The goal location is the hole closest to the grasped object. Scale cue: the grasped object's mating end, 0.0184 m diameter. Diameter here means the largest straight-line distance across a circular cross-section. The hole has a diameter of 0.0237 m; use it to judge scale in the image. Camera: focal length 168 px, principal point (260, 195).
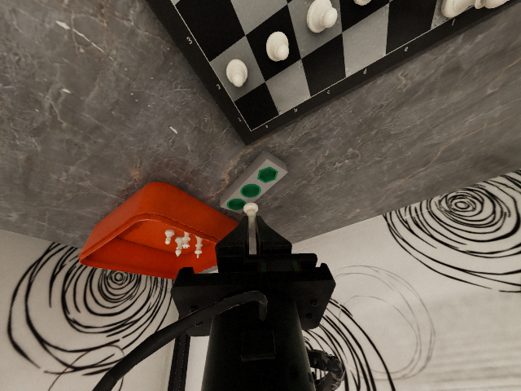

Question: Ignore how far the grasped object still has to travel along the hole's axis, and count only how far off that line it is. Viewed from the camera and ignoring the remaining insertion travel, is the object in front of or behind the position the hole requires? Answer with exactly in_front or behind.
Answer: in_front

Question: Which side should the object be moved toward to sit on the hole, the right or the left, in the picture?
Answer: right

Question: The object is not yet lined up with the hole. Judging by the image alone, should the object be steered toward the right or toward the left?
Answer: Toward the right

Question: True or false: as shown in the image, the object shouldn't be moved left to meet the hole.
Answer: True
